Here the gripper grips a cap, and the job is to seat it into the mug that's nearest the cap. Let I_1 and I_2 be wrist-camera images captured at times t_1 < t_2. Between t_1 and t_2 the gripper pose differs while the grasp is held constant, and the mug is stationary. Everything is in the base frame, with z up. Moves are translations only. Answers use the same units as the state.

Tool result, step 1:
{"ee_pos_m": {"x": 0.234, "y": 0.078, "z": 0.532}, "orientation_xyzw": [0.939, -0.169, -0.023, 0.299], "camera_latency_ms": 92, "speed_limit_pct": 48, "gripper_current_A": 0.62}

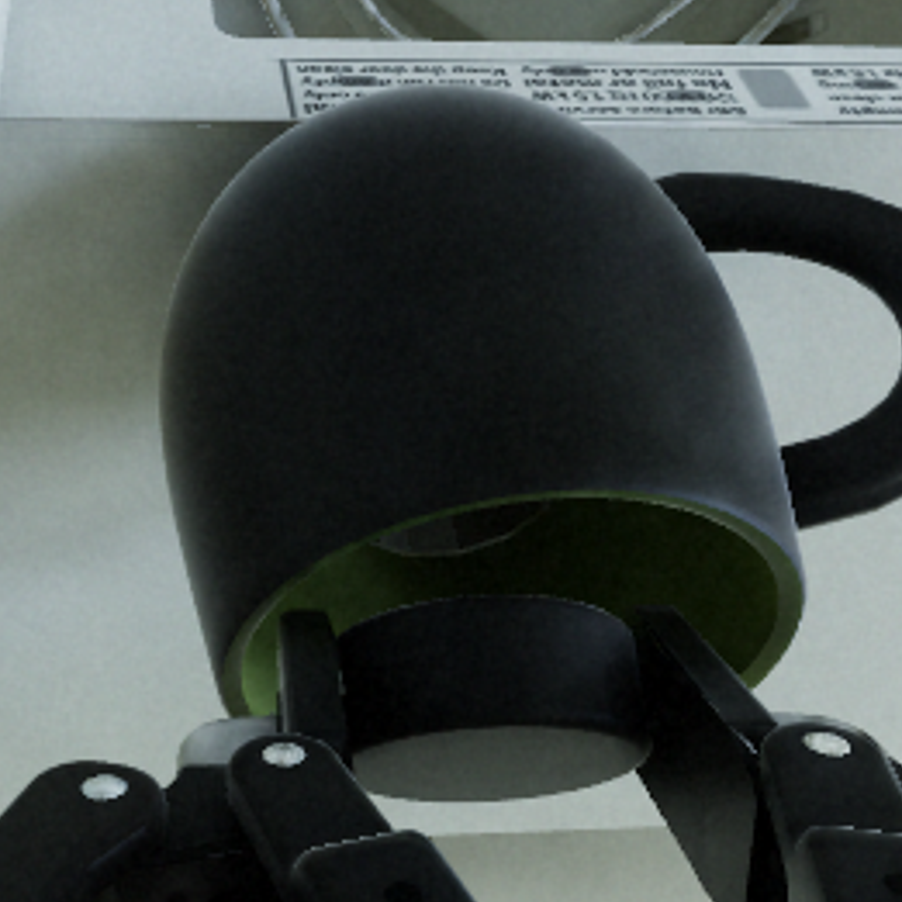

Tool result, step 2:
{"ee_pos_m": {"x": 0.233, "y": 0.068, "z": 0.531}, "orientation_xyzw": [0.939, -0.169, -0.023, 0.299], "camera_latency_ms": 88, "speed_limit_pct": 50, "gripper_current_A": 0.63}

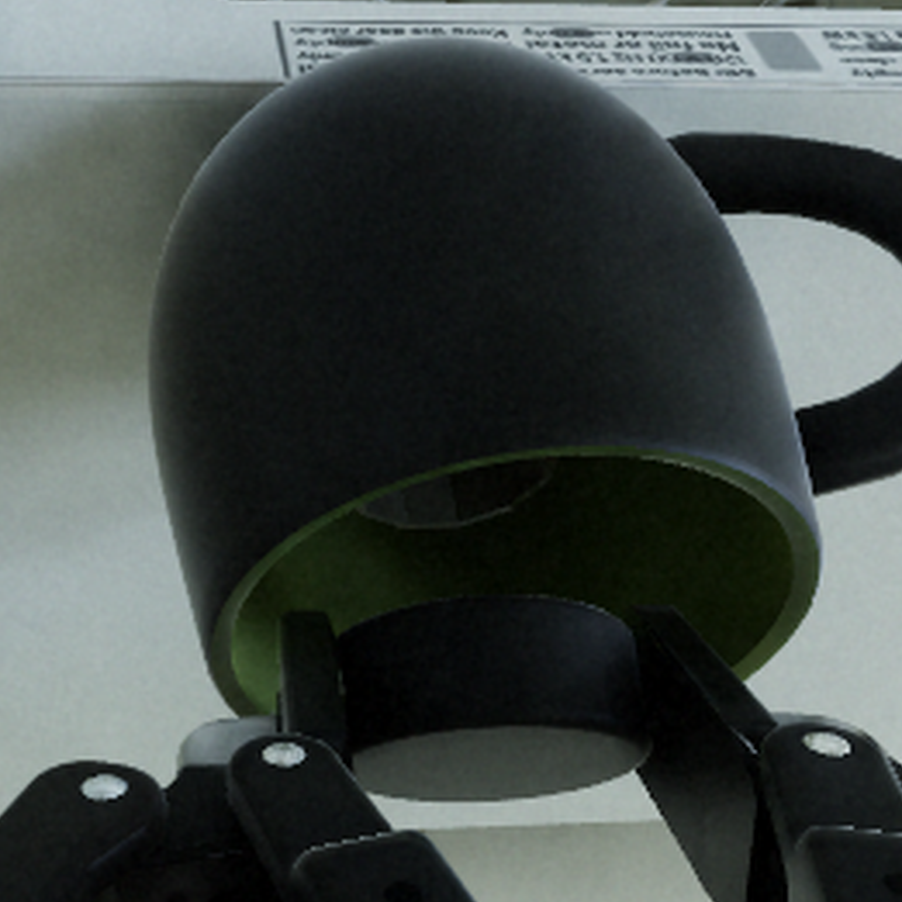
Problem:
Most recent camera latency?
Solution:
88 ms
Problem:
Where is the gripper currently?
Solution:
{"x": 0.233, "y": 0.068, "z": 0.531}
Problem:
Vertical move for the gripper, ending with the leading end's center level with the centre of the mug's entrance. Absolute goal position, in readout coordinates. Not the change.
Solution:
{"x": 0.233, "y": 0.068, "z": 0.526}
